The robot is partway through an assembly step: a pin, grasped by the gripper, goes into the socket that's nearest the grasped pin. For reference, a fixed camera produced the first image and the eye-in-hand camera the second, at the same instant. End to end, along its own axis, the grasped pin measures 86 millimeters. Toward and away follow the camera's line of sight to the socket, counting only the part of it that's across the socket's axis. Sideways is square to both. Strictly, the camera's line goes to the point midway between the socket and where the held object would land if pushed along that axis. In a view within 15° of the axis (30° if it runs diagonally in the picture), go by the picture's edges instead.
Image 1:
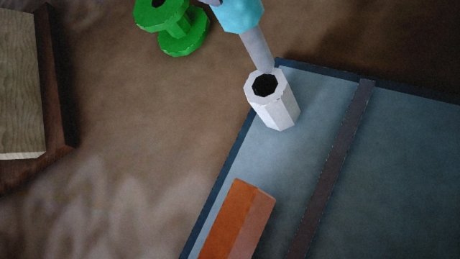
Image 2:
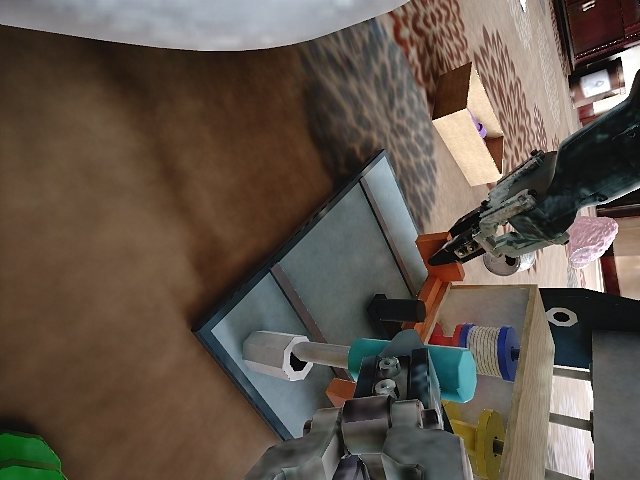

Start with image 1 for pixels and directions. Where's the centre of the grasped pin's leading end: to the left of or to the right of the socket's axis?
right
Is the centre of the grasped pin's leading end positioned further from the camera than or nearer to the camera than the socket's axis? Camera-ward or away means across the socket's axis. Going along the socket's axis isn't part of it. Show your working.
Image 1: leading end at (268,69), socket at (264,85)
Image 2: leading end at (295,349), socket at (299,357)
Let g be the gap along the axis, d the offset away from image 1's camera, and s the offset to the right in image 1
s ≈ 5.2 mm
In image 1 it looks 5.6 mm out along the axis: 0.55 g + 0.83 d - 0.03 s = 5.6
In image 2 it looks -2.7 mm out along the axis: 0.7 g - 0.69 d - 0.19 s = -2.7
Solving: g = 2.7 mm, d = 5.2 mm
Final answer: further
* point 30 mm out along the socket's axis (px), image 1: (244,51)
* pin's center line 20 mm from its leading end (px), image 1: (257,46)
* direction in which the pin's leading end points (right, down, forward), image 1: [0.36, 0.35, 0.86]
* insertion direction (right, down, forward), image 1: [0.38, 0.35, 0.86]
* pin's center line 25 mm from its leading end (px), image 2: (332,355)
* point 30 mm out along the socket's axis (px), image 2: (343,366)
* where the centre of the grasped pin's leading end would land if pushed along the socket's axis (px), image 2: (292,349)
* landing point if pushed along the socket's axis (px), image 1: (269,72)
